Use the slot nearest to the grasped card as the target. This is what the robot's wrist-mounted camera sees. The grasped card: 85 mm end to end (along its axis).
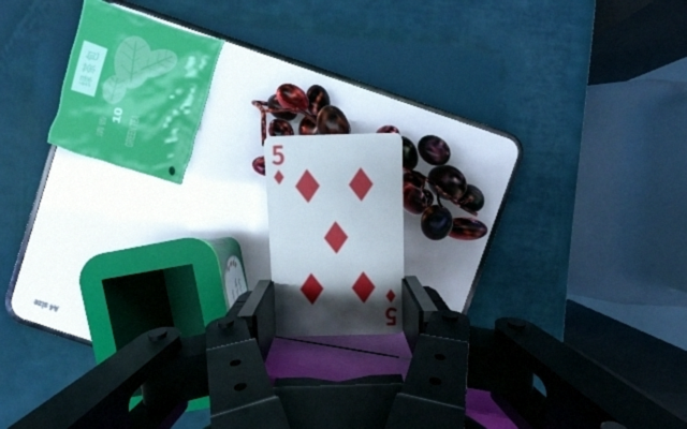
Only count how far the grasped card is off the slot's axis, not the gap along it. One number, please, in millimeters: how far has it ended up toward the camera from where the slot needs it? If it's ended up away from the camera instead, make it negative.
+6.8 mm

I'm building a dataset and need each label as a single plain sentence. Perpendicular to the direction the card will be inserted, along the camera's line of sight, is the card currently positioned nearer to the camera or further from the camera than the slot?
It is positioned nearer to the camera.

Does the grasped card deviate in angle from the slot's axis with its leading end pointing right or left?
right

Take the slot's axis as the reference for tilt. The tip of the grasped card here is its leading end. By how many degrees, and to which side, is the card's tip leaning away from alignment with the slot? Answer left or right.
11 degrees, right

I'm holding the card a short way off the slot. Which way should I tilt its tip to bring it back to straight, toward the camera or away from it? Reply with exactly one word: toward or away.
toward

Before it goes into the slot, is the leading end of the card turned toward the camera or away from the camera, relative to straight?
away
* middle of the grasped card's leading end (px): (339, 335)
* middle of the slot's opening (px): (337, 346)
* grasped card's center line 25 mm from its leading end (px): (337, 278)
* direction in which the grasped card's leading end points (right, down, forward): [0.03, 0.99, 0.11]
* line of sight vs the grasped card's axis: 64°
